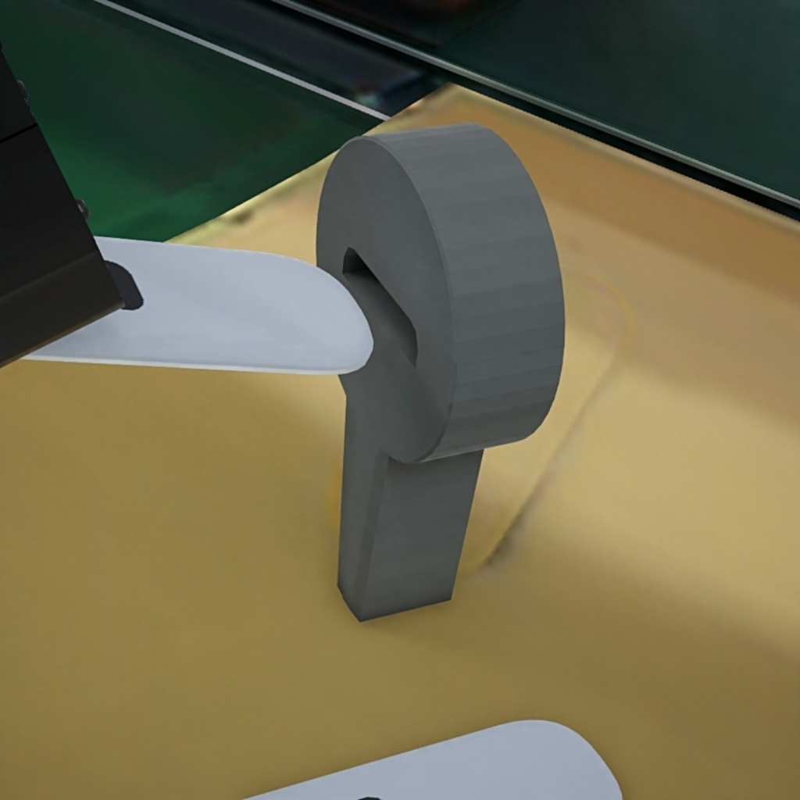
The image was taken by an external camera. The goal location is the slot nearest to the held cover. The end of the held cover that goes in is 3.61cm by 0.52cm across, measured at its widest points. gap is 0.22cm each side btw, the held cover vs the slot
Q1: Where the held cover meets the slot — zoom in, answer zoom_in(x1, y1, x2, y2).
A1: zoom_in(70, 150, 530, 610)
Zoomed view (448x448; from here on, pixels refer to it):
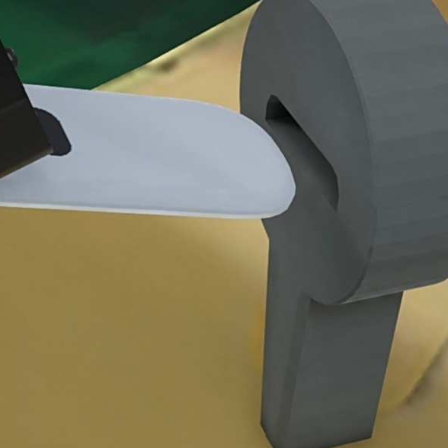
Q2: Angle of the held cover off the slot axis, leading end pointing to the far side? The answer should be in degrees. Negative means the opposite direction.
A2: 10
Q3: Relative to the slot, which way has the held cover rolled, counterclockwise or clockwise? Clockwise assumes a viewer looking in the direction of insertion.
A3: Clockwise
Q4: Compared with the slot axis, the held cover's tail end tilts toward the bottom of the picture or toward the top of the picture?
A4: Up
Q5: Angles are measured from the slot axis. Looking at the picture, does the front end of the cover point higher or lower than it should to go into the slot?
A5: lower
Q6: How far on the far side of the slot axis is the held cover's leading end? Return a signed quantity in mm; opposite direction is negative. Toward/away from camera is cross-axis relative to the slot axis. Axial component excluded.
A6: -8.9
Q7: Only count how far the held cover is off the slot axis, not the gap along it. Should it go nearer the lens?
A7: No
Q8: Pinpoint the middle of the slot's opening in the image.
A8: (301, 147)
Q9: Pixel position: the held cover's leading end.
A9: (283, 160)
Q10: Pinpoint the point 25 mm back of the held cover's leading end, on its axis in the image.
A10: (185, 153)
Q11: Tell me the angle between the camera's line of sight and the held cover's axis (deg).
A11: 58°
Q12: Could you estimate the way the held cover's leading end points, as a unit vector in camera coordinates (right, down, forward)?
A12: [0.84, 0.04, 0.54]
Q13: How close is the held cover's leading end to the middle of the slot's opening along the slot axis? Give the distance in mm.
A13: 8.8 mm
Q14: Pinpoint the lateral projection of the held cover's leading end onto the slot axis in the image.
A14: (266, 153)
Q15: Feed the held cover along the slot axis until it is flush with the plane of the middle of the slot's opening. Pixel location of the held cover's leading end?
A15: (318, 154)
